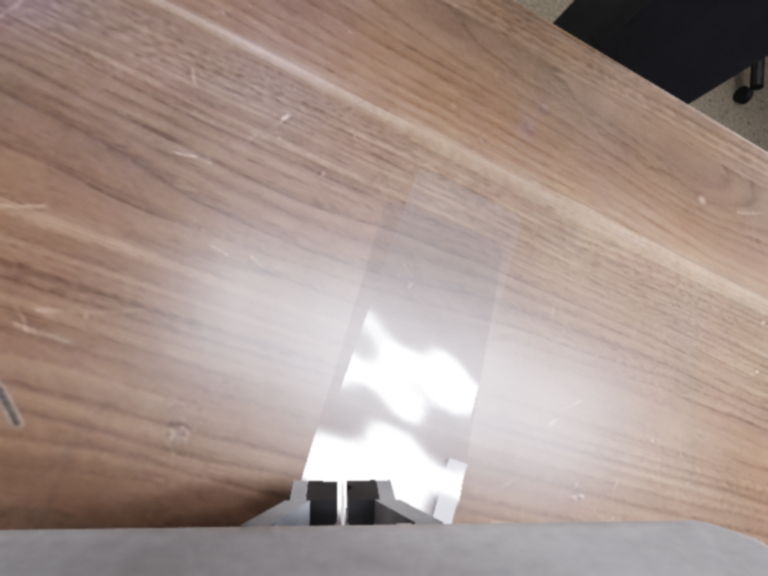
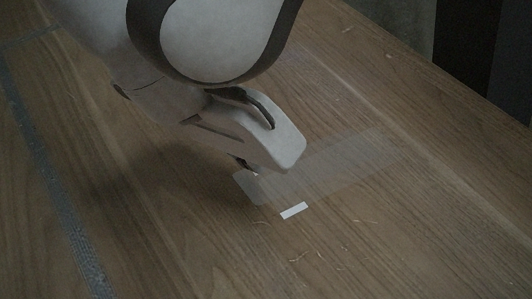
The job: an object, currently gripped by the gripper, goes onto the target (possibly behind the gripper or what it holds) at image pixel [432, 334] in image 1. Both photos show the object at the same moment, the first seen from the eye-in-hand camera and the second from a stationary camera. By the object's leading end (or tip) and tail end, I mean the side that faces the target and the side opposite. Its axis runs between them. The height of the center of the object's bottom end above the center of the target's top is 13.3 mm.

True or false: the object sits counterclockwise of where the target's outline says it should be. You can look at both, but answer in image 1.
True.

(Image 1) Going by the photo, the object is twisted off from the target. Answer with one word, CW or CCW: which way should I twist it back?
CW

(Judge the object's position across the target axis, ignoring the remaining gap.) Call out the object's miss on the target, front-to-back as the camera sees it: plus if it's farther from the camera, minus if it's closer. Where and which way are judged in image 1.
-21.6 mm

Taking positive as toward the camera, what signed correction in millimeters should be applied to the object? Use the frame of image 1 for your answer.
-21.6 mm

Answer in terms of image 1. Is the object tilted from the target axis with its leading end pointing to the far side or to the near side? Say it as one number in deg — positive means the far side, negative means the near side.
1

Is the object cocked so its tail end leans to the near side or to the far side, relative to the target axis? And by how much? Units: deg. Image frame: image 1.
1 degree to the near side

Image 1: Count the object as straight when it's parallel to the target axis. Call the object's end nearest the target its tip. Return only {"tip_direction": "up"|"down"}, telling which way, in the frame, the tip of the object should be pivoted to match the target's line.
{"tip_direction": "up"}

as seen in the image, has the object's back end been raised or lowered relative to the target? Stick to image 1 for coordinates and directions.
it's been raised.

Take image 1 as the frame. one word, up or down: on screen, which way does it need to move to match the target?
up
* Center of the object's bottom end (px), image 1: (409, 376)
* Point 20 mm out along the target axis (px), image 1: (454, 327)
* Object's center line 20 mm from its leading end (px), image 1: (428, 366)
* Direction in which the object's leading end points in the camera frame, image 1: [-0.30, 0.35, 0.89]
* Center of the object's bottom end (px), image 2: (307, 164)
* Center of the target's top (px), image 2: (332, 169)
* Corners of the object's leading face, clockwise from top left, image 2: (230, 174), (350, 127), (382, 154), (256, 207)
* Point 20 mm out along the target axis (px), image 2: (331, 156)
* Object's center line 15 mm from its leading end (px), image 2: (306, 153)
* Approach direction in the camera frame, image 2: [0.14, 0.71, 0.69]
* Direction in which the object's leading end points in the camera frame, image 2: [0.08, 0.79, 0.60]
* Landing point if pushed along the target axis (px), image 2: (308, 173)
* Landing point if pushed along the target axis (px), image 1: (397, 378)

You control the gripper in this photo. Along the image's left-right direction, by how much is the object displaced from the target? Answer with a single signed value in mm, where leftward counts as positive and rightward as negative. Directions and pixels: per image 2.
+26.1 mm

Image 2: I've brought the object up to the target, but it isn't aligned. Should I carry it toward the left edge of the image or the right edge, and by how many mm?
The right edge, 26.1 mm
